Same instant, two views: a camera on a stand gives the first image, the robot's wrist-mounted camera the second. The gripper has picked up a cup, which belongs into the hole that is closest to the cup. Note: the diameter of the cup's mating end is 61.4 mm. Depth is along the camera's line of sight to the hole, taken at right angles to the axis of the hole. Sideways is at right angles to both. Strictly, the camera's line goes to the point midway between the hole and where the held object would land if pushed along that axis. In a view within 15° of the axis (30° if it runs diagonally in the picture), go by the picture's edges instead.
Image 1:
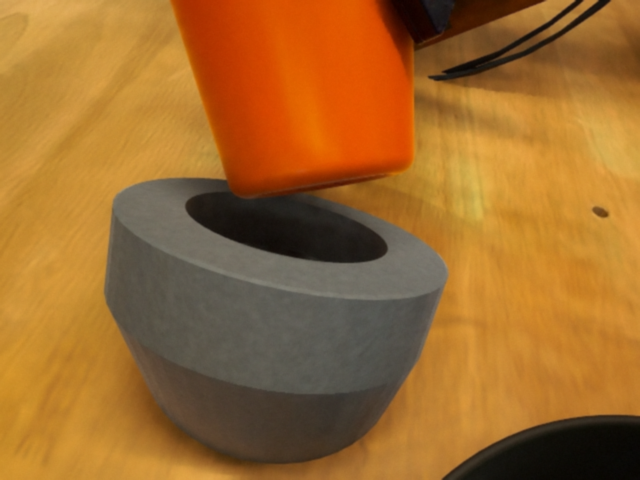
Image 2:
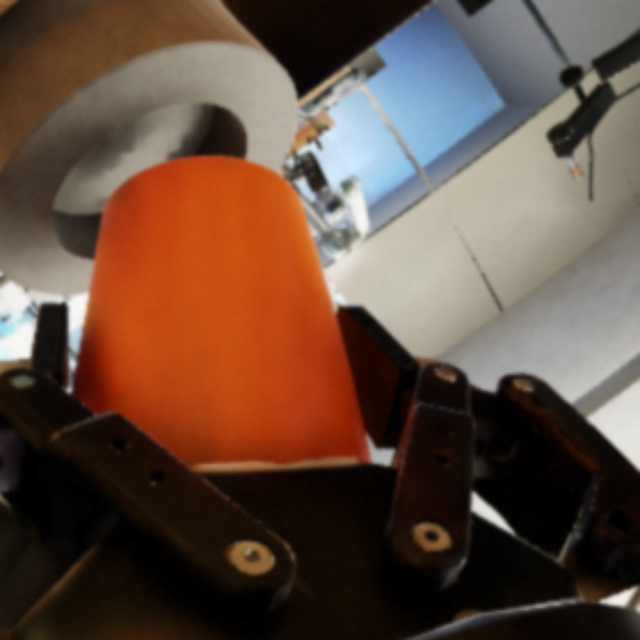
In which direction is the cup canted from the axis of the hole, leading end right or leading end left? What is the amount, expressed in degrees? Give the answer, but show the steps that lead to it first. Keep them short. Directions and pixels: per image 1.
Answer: Leading end at x=323, y=186
50 mm back along its center line: x=297, y=22
If it were straight, that would be at x=365, y=13
The difference has a component of 66.2 px left
At about 3.46 px/mm, that's 66.2 / 3.46 = 19.1 mm
Its rear end leans asin(19.1 / 50) = 22° that way, so its leading end points right
Answer: 22° right
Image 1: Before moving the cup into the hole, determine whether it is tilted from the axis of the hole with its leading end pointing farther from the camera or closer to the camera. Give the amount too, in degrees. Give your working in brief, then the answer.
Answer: If it were straight, the cup would be seen about 80° from end-on
It's seen about 92° from end-on
Its rear end leans 92 - 80 = 12° farther from the camera, so its leading end points closer to the camera
Answer: 12° closer
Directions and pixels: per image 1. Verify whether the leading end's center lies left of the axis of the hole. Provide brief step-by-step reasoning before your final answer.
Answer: Leading end at x=323, y=186, hole at x=289, y=221
Gap along the axis ≈ 14.4 mm
Pushed straight in, it lands at x=312, y=229
Its miss has a component of 24.5 px right
Scale that way ≈ 3.1 px/mm
Offset = 24.5 / 3.1 = 7.9 mm
Answer: no
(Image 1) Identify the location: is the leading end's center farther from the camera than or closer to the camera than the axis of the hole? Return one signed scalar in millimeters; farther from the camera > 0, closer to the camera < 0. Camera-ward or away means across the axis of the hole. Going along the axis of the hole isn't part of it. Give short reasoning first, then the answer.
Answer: Image 1: leading end at x=323, y=186, hole at x=289, y=221
Image 2: leading end at x=201, y=209, hole at x=154, y=188
Let g be the gap along the axis, d the offset away from image 1's camera, and s the offset to the right in image 1
s ≈ 7.9 mm
In image 1 it looks 13.1 mm out along the axis: 0.96 g + 0.26 d - 0.01 s = 13.1
In image 2 it looks 12.2 mm out along the axis: 0.84 g - 0.52 d - 0.16 s = 12.2
Solving: g = 14.4 mm, d = -2.6 mm
Answer: -2.6
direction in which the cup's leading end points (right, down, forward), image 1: [0.16, 0.98, 0.08]
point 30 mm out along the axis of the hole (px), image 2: x=203, y=266
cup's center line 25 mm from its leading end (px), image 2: x=207, y=288
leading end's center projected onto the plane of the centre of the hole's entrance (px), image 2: x=177, y=174
